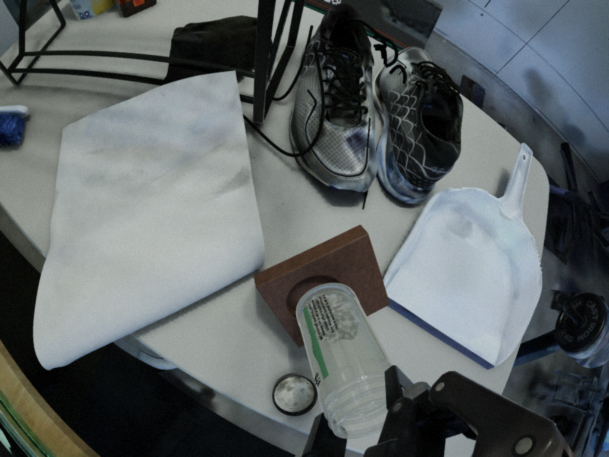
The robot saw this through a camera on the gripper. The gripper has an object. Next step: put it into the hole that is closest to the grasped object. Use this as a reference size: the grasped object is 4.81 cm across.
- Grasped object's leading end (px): (326, 307)
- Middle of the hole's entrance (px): (315, 299)
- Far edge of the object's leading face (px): (334, 326)
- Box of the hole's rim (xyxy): [286, 275, 343, 320]
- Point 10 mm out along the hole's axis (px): (318, 307)
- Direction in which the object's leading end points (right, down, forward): [-0.19, -0.42, 0.89]
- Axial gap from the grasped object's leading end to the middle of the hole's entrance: 21.3 mm
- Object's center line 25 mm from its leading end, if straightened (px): (336, 330)
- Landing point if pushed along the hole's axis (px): (319, 290)

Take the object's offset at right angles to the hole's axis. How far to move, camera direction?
7.8 mm away from the camera.

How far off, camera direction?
7.8 mm too close to the camera.

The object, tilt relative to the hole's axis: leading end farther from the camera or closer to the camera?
Farther

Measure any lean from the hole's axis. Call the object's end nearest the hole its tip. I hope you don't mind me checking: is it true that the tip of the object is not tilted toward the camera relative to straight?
Yes
